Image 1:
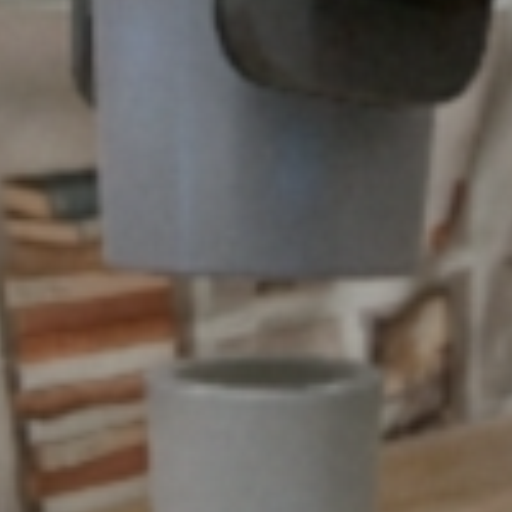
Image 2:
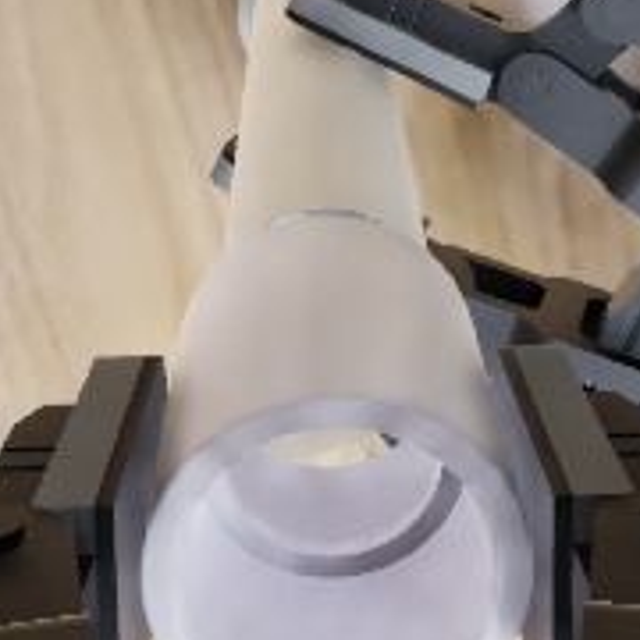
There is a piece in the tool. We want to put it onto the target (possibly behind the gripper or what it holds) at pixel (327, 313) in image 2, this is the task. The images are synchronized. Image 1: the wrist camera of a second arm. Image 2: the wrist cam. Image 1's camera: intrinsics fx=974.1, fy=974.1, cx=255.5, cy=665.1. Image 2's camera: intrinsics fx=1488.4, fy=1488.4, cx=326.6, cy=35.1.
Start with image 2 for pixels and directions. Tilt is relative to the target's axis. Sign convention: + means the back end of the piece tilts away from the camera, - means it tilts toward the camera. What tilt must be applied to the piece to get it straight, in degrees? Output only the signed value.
+2
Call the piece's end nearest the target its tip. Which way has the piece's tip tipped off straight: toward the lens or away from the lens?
Away from the lens, by 2°.
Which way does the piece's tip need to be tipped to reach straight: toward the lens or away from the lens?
Toward the lens, by 2°.
